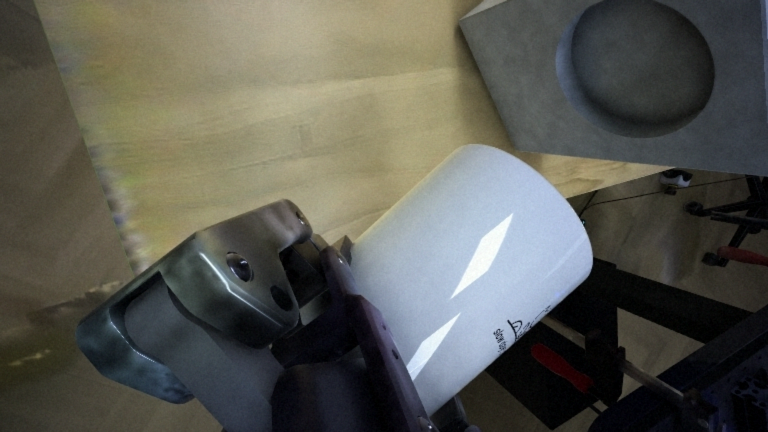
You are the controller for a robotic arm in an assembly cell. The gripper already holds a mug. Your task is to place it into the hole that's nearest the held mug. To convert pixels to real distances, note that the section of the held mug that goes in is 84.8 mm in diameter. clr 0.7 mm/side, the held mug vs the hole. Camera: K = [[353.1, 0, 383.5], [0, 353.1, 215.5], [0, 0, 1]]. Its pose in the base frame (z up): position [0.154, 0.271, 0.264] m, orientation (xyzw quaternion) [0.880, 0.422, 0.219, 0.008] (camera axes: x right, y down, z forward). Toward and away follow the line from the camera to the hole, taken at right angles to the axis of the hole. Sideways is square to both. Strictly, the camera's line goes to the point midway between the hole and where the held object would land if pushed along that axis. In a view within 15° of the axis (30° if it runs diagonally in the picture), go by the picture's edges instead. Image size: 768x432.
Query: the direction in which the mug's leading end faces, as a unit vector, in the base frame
[0.05, 1.00, -0.04]

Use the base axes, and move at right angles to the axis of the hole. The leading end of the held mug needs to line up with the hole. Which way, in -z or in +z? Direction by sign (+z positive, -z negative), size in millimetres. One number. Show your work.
Move down in the image ≈ -14.1 mm, along [0.82, 0.00, 0.57]
Move away from the camera ≈ 7.3 mm, along [0.57, 0.00, -0.82]
z: -14.1 × 0.57 + 7.3 × -0.82 = -14.0 mm
=> -14.0

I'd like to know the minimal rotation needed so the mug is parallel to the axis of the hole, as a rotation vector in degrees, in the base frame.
[2, 0, 3]

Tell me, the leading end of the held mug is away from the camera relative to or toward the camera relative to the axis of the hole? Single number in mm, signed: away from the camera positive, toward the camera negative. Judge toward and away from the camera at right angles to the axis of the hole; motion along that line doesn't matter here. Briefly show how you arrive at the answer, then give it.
Leading end at (510, 216), hole at (622, 75)
Gap along the axis ≈ 111.9 mm
Pushed straight in, it lands at (651, 83)
Its miss has a component of 12.2 px toward the camera
Scale that way ≈ 1.68 px/mm
Offset = 12.2 / 1.68 = 7.3 mm
=> -7.3

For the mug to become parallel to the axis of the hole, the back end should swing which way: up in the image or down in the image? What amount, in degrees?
down, 1 degree

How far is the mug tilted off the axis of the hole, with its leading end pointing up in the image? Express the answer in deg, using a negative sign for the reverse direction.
-1

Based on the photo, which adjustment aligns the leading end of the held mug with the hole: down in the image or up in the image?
up

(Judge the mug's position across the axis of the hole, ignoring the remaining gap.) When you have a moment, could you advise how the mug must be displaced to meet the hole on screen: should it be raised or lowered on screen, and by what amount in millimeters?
Raised, 14.1 mm

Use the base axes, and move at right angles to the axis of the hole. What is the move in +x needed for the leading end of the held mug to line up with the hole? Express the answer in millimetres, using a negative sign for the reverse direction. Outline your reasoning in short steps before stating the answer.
Move down in the image ≈ -14.1 mm, along [0.82, 0.00, 0.57]
Move away from the camera ≈ 7.3 mm, along [0.57, 0.00, -0.82]
x: -14.1 × 0.82 + 7.3 × 0.57 = -7.4 mm
=> -7.4

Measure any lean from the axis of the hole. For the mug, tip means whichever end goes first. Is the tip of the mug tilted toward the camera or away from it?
away
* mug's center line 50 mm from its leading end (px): (436, 283)
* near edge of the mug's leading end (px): (553, 182)
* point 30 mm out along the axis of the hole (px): (588, 106)
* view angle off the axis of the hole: 43 degrees
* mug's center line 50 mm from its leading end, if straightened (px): (436, 285)
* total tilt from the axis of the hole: 4 degrees
